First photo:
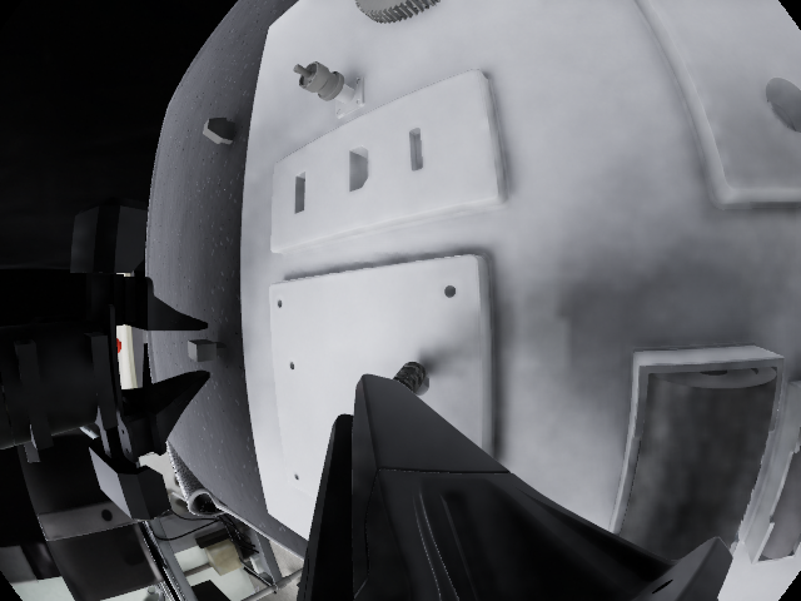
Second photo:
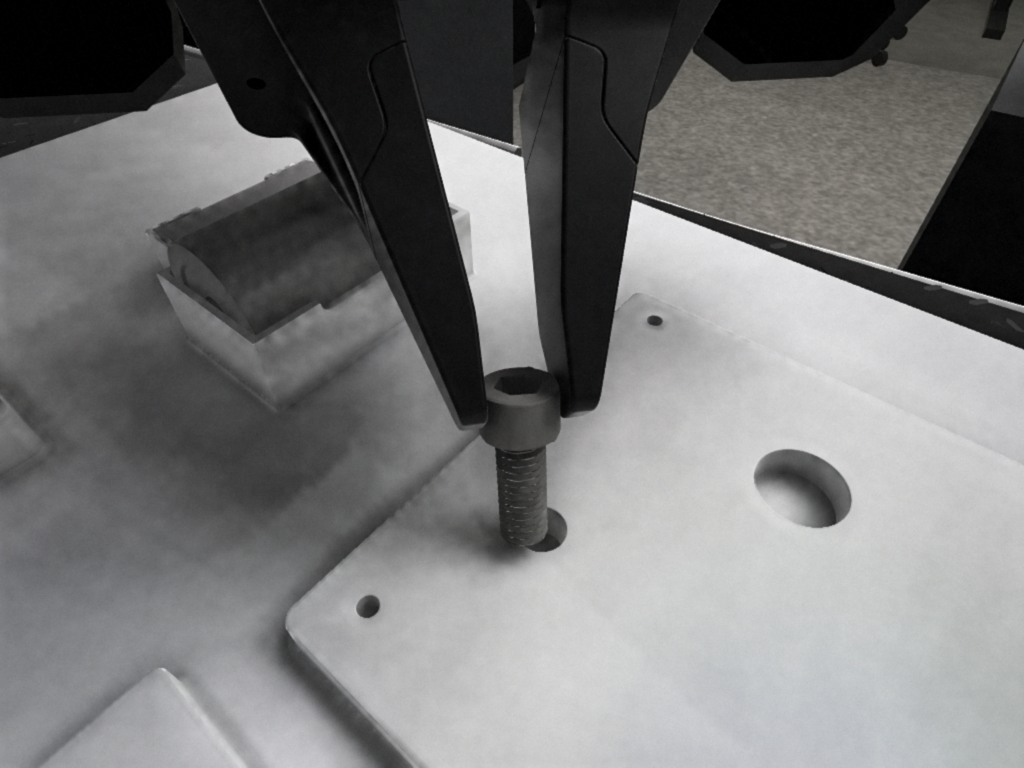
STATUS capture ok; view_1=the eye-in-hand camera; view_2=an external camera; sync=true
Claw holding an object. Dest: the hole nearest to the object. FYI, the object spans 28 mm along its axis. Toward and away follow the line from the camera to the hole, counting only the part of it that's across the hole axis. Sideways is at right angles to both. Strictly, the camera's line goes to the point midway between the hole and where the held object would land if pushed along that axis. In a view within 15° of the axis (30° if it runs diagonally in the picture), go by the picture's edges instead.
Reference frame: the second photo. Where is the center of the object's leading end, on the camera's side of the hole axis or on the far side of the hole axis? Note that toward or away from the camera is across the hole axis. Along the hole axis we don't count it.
camera's side
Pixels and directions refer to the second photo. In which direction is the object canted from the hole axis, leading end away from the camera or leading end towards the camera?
towards
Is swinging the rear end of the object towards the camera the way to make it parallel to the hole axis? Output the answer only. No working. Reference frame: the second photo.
yes
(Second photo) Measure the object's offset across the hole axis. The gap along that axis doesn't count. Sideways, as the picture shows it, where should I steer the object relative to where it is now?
Further right
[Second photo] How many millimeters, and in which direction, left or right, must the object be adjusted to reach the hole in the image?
3.0 mm, right
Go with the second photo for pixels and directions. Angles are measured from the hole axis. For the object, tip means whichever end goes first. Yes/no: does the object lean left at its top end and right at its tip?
yes
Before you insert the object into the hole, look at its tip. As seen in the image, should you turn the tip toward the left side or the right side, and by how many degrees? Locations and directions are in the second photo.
The left side, 3 degrees
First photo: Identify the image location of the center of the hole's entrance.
(417, 382)
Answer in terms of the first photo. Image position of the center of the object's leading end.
(414, 372)
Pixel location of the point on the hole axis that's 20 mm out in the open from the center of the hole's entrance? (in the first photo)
(378, 396)
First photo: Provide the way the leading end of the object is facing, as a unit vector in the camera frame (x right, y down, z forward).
[0.34, -0.24, 0.91]
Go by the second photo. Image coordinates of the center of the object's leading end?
(523, 531)
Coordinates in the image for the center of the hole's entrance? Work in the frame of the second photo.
(541, 528)
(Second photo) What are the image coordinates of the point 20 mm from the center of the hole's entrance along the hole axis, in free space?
(545, 461)
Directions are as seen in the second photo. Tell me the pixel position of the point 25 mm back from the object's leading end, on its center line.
(518, 403)
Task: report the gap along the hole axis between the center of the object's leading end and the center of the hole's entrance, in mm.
3.2 mm
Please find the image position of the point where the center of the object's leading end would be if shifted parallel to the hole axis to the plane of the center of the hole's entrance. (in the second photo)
(523, 540)
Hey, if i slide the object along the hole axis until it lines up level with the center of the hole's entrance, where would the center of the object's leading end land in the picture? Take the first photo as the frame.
(419, 370)
